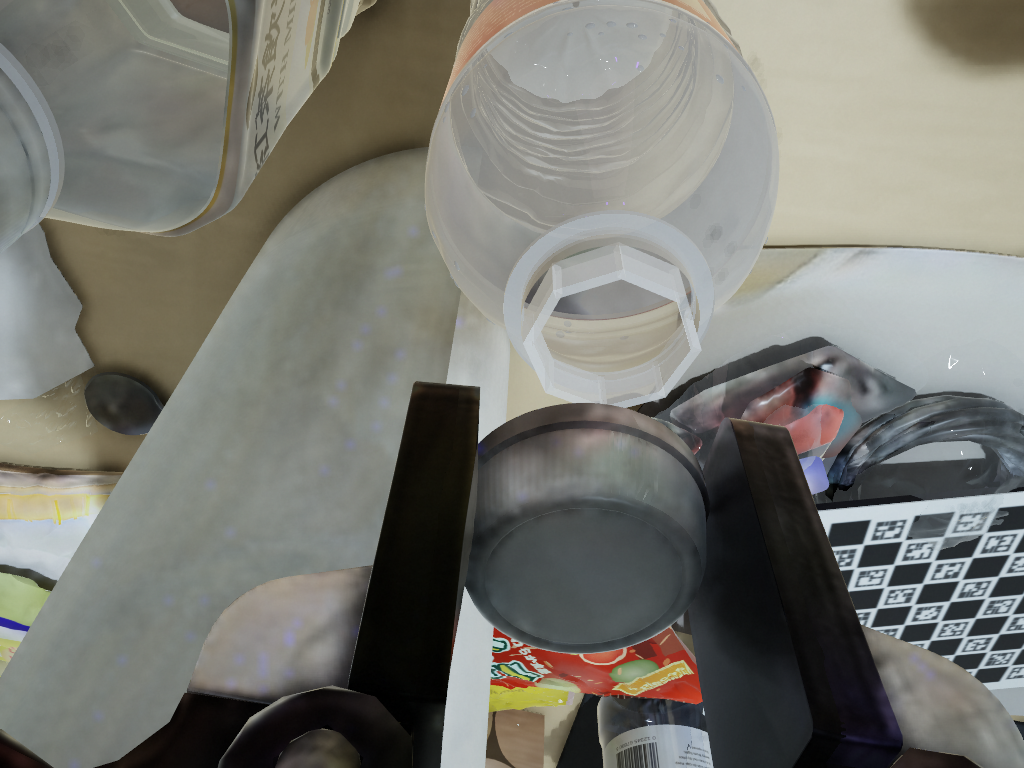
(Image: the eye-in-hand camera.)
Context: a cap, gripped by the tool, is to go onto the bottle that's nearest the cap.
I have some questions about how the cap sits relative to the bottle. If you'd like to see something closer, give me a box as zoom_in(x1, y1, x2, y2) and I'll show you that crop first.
zoom_in(300, 150, 830, 680)
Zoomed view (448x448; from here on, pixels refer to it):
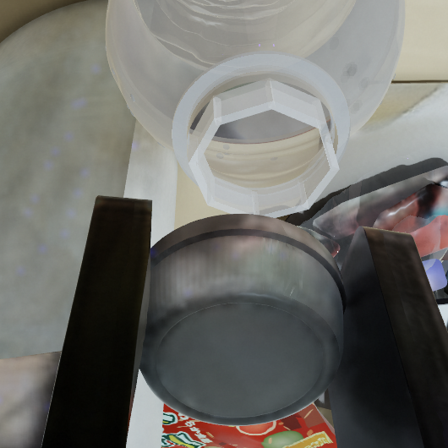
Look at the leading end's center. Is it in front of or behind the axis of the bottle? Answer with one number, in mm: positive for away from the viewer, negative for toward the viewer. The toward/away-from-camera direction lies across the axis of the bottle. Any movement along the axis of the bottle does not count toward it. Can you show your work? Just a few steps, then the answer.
Leading end at [235, 300], bottle at [263, 166]
Gap along the axis ≈ 24.9 mm
Pushed straight on, it lands at [230, 188]
Its miss has a component of 19.1 px away from the viewer
Scale that way ≈ 4.74 px/mm
Offset = 19.1 / 4.74 = 4.0 mm
Answer: 4.0
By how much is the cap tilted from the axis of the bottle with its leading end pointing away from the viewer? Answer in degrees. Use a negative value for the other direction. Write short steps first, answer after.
If it were straight, the cap would be seen about 48° from end-on
It's seen about 44° from end-on
Its back end leans 48 - 44 = 4° toward the viewer, so its leading end points away from the viewer
Answer: 4
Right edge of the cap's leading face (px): [345, 292]
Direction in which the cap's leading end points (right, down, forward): [0.03, -0.58, 0.82]
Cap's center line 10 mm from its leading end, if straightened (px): [238, 359]
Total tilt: 4°
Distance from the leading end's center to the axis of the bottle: 7.0 mm
